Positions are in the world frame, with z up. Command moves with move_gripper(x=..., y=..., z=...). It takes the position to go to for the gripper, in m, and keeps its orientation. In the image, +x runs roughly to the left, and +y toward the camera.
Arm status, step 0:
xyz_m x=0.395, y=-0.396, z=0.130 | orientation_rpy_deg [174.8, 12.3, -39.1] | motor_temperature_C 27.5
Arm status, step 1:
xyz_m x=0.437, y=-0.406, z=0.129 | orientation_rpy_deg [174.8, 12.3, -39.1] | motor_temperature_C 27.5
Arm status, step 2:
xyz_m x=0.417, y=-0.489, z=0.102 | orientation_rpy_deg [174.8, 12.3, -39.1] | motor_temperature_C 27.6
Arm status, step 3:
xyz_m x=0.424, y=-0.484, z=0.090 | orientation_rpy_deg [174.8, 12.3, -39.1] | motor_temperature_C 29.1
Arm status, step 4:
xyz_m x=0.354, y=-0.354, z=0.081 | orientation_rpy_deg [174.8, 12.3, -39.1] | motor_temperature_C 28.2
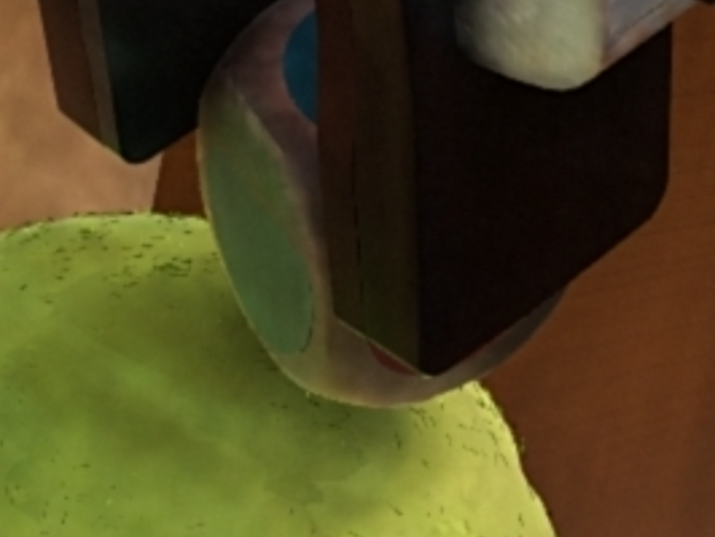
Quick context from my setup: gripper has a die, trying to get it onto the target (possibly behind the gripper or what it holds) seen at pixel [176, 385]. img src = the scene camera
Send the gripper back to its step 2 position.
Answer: move_gripper(x=0.417, y=-0.489, z=0.102)
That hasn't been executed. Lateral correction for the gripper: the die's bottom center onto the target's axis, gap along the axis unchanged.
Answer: move_gripper(x=0.366, y=-0.348, z=0.081)
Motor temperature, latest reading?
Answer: 28.2 C
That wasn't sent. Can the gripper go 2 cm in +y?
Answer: move_gripper(x=0.354, y=-0.334, z=0.081)
